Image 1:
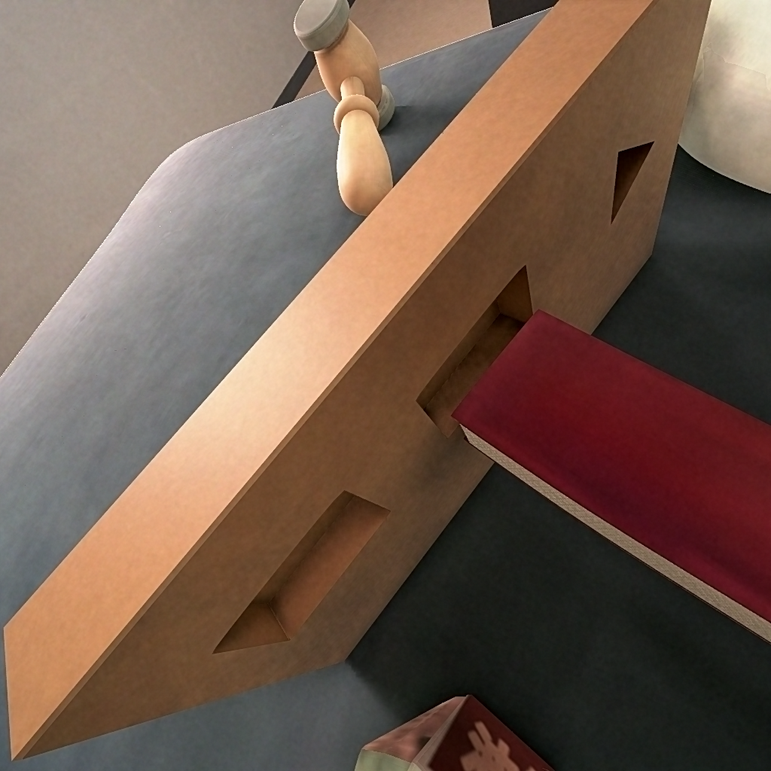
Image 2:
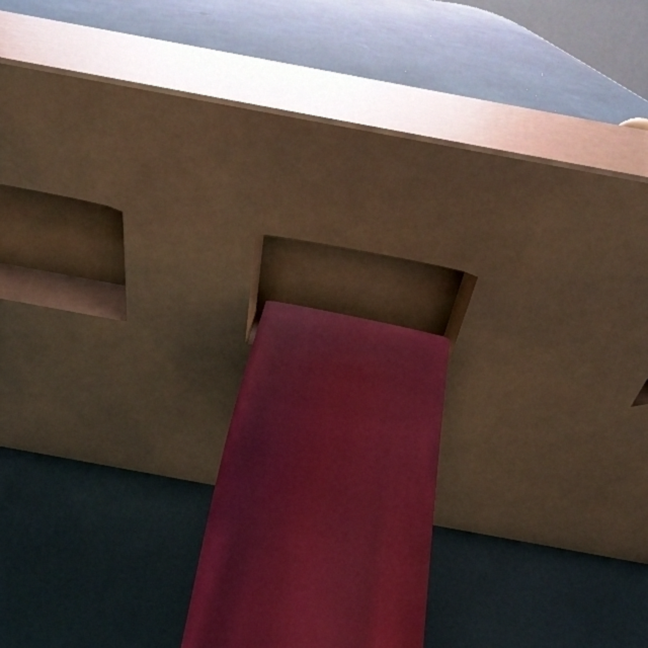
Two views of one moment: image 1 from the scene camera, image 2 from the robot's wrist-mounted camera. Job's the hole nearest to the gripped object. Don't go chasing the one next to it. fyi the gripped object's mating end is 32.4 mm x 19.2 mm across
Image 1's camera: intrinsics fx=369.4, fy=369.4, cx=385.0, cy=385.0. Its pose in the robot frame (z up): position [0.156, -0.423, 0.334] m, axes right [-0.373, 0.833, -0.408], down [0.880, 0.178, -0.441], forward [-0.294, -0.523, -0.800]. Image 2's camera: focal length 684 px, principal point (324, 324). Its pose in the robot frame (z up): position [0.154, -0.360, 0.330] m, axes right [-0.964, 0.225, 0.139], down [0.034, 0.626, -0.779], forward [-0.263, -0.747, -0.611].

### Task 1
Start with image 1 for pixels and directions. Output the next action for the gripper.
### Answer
Tilt the gripped object's tail end 3.6° toward the viewer, pivoting on its leading end. Move the gripped object 2.4 mm toward the top of the picture and 8.3 mm toward the viewer. Then push it straight in.
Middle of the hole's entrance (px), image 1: (482, 358)
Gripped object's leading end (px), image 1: (498, 378)
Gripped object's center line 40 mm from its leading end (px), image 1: (678, 481)
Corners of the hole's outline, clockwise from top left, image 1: (525, 261), (534, 327), (447, 439), (414, 399)
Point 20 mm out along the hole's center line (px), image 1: (565, 400)
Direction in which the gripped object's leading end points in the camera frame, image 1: [-0.69, -0.50, 0.53]
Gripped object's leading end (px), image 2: (349, 355)
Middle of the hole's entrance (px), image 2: (355, 309)
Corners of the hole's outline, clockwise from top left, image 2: (256, 231), (479, 272), (442, 379), (244, 343)
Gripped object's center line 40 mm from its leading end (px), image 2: (321, 555)
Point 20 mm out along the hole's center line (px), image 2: (346, 386)
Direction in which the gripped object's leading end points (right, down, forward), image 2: [0.12, -0.65, 0.75]
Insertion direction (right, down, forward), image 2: [0.11, -0.60, 0.79]
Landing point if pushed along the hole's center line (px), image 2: (350, 347)
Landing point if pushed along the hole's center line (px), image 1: (490, 374)
